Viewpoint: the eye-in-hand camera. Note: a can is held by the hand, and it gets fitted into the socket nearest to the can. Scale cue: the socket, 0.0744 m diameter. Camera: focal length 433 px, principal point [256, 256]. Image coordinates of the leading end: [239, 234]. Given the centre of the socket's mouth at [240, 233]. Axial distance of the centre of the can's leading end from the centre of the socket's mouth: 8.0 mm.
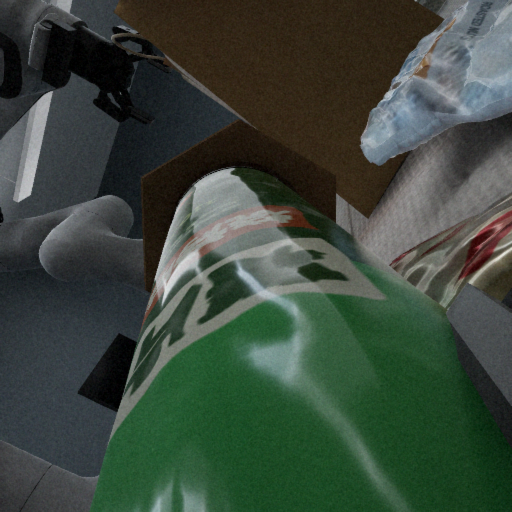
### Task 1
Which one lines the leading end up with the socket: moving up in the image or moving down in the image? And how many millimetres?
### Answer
Up, 0.3 mm
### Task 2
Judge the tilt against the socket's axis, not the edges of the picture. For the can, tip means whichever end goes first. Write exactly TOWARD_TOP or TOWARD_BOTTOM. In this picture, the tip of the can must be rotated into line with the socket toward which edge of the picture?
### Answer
TOWARD_BOTTOM
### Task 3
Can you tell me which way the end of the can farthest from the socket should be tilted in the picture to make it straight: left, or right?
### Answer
Left
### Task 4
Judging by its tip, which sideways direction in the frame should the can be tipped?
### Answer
Right
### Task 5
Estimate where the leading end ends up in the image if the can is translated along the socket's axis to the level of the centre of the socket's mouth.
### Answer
[239, 233]
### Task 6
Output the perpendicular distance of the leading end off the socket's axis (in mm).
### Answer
0.6 mm
